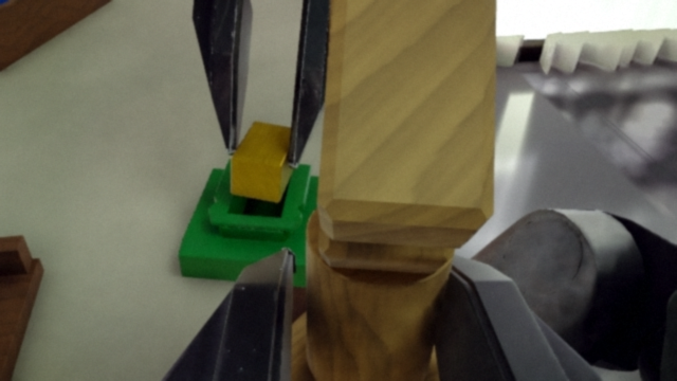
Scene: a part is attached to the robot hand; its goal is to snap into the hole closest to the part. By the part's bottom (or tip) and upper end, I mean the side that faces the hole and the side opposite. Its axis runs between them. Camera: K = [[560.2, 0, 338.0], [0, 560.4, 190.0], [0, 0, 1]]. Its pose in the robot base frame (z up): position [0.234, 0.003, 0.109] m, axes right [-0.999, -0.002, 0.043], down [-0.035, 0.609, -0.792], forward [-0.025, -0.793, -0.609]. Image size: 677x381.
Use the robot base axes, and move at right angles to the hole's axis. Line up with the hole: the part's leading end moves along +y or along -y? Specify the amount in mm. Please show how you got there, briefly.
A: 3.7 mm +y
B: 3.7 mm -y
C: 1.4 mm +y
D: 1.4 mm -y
Move right ≈ -1.3 mm, along [-0.99, -0.14, 0.00]
Move farther from the camera ≈ -1.2 mm, along [0.14, -0.99, 0.00]
y: -1.3 × -0.14 + -1.2 × -0.99 = 1.4 mm
Answer: C

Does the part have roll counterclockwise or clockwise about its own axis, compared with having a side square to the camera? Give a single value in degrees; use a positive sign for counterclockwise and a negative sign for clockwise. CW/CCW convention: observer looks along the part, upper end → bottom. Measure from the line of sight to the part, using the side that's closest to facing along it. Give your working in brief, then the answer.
Across its bottom, its midline runs from (241, 174) to (288, 182)
Square to the camera, that would run from (240, 177) to (289, 179)
So it's rolled about 13° clockwise
Answer: -13

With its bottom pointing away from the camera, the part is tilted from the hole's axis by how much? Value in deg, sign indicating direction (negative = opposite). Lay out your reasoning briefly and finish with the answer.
If it were straight, the part would be seen about 54° from end-on
It's seen about 57° from end-on
Its upper end leans 57 - 54 = 3° farther from the camera, so its bottom points closer to the camera
Answer: -3

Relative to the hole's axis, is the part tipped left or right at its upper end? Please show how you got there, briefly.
Bottom at (265, 178)
10 mm back along its center line: (266, 152)
If it were straight, that would be at (263, 153)
The difference has a component of 2.5 px right
At about 3.11 px/mm, that's 2.5 / 3.11 = 0.8 mm
Its upper end leans asin(0.8 / 10) = 5° that way, so its bottom points left
Answer: Right

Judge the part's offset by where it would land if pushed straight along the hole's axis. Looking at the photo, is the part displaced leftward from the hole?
No

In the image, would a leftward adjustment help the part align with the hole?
Yes

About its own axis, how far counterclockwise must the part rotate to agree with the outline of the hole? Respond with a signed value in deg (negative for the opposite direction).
5

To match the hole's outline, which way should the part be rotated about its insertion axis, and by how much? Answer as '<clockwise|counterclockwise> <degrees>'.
counterclockwise 5

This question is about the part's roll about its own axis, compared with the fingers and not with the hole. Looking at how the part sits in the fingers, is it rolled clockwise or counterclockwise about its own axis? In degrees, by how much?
Clockwise, 8 deg

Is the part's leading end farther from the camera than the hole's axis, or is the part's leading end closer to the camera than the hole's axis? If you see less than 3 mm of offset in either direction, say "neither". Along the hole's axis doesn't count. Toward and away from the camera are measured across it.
neither

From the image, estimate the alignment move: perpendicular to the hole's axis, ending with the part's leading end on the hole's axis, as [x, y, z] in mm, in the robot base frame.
[1.1, 1.3, 0.0]

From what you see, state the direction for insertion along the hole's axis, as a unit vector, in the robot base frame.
[0.00, 0.00, -1.00]

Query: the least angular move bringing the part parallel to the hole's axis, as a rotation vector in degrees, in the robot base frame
[-4, 4, 0]
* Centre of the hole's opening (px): (261, 189)
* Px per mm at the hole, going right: 3.0
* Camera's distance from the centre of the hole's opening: 19.0 cm
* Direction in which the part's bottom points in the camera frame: [-0.12, 0.82, 0.55]
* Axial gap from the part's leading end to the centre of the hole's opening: 3.8 mm
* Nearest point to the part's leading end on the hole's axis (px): (261, 180)
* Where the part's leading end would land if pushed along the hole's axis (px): (265, 187)
